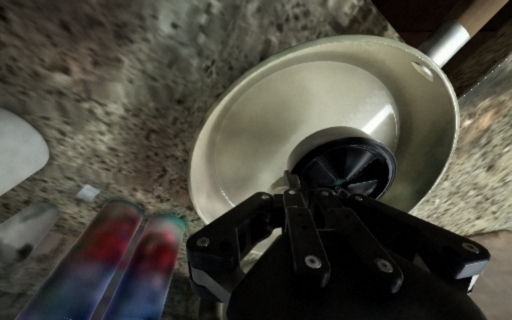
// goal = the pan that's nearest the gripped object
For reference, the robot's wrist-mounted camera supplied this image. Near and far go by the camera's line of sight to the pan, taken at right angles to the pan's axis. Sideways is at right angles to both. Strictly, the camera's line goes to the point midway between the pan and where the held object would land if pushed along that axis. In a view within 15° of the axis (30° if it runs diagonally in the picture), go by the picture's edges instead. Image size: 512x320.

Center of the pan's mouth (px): (319, 187)
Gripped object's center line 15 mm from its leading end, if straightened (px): (337, 176)
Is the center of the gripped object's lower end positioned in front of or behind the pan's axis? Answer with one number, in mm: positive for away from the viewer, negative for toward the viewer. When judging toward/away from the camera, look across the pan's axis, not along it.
-29.8
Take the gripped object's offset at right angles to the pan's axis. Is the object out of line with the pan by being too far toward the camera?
Yes
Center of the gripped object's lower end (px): (330, 166)
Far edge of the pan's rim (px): (355, 244)
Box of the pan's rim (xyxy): [191, 41, 455, 256]
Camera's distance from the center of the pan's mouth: 22.8 cm
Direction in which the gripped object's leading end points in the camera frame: [-0.05, -0.52, 0.85]
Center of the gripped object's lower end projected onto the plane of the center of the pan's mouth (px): (326, 160)
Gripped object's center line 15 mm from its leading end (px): (337, 175)
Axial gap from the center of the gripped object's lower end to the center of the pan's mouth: 10.9 mm
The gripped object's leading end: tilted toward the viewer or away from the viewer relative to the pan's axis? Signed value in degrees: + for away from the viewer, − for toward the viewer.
2
